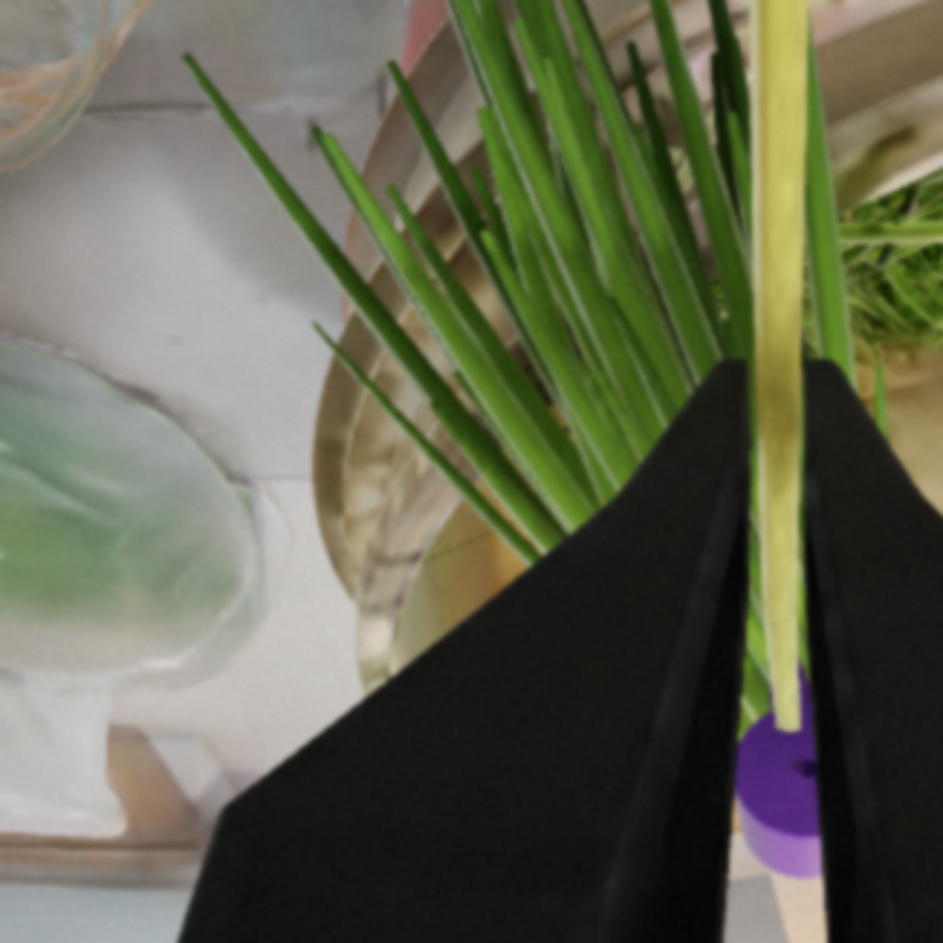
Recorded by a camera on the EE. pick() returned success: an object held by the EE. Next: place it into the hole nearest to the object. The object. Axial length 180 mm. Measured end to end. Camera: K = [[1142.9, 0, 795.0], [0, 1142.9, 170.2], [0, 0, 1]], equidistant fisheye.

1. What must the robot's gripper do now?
Move the object 3.0 mm right and 5.1 mm towards the camera. Then guide it straight in.
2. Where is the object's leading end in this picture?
(788, 730)
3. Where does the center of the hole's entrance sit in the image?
(806, 768)
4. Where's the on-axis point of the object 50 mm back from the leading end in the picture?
(788, 591)
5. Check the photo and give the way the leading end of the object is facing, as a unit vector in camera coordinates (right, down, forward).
[0.00, 0.76, 0.65]
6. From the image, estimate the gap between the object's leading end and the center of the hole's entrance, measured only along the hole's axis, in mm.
5.0 mm
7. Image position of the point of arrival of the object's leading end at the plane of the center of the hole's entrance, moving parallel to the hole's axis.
(788, 740)
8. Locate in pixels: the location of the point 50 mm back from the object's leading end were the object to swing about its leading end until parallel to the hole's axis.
(785, 597)
